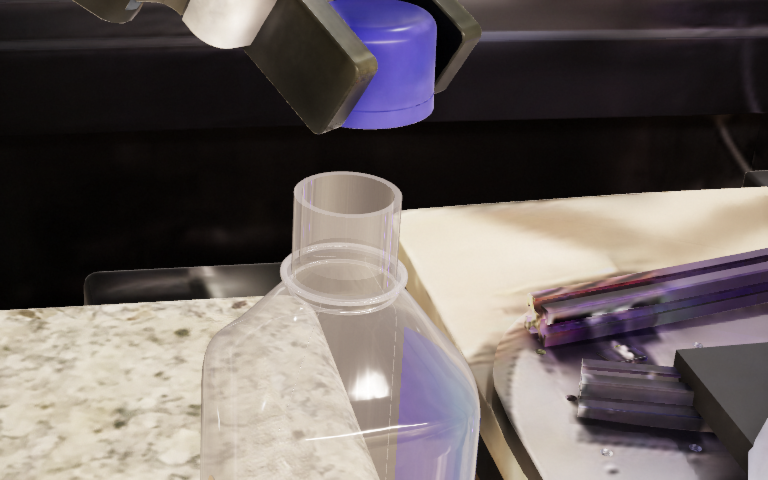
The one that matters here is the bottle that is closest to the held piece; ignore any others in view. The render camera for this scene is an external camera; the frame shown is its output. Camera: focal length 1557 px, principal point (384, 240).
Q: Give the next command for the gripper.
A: Swing the held piece's top 2.7° to the right and 2.5° nearer to the camera, pivoting on its leading end. Shift the held piece 3 mm to the left and 2 mm nearer to the camera. Then push it straight on.
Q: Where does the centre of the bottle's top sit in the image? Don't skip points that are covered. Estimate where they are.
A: (348, 193)
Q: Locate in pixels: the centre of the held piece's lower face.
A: (367, 107)
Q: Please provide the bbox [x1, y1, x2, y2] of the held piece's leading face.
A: [302, 86, 433, 129]
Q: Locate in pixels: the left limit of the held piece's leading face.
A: (301, 105)
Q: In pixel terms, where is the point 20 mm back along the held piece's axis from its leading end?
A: (368, 21)
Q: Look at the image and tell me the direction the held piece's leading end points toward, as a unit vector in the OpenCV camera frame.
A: [-0.02, 0.91, 0.41]
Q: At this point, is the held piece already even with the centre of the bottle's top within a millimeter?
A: No
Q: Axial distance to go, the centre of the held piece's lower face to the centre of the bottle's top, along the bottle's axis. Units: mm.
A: 21 mm
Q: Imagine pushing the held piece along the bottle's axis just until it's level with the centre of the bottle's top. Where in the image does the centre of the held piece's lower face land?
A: (362, 191)
